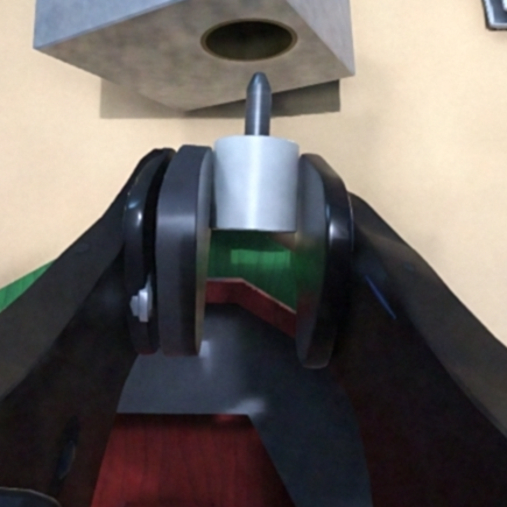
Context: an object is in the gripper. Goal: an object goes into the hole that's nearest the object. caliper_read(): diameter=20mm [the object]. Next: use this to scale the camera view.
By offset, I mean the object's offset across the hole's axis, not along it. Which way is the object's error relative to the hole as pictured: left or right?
Right
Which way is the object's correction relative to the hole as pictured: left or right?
Left
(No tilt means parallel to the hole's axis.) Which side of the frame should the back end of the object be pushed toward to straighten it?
Right
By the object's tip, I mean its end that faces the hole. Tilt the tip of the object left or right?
Left
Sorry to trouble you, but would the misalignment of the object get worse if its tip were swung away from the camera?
No
